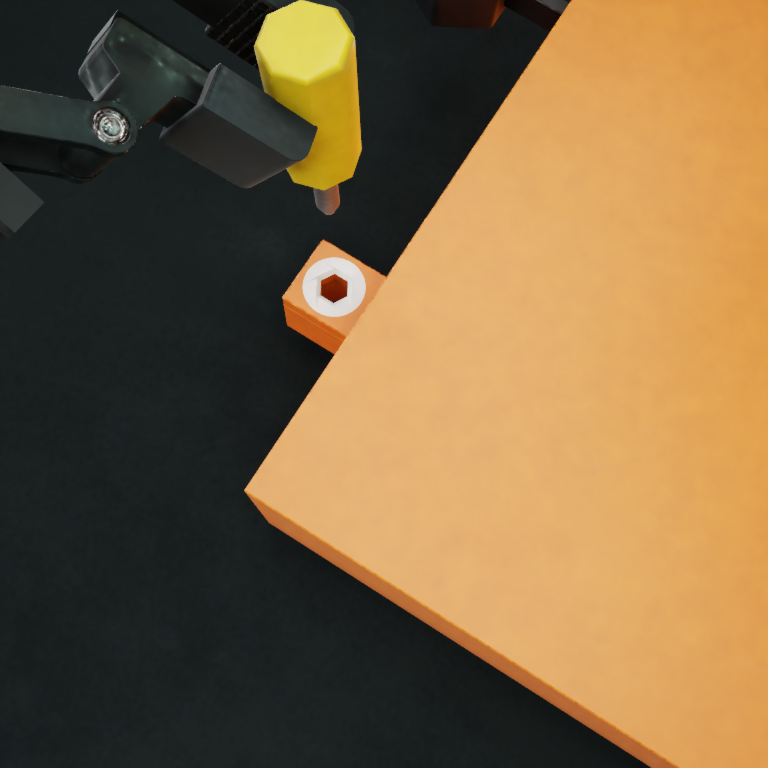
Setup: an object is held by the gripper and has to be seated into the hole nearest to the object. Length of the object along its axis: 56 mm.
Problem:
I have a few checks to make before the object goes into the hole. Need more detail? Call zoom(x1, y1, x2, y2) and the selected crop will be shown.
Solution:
zoom(250, 110, 460, 320)
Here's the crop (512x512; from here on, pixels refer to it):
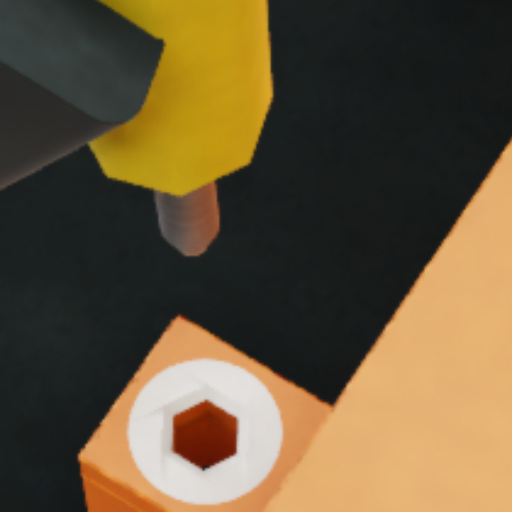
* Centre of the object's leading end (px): (193, 245)
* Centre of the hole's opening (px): (204, 431)
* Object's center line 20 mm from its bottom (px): (175, 126)
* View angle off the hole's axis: 20.5°
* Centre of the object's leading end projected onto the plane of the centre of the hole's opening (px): (194, 368)
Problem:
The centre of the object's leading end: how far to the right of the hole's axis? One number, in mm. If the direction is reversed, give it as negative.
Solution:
-0.9
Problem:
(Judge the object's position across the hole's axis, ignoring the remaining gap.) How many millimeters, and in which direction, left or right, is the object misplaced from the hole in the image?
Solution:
0.9 mm, left
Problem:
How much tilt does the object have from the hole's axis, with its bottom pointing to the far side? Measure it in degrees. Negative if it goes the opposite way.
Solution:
-1.3
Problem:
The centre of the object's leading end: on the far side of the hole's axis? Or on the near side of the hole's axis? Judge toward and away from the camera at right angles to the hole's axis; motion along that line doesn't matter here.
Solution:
Far side
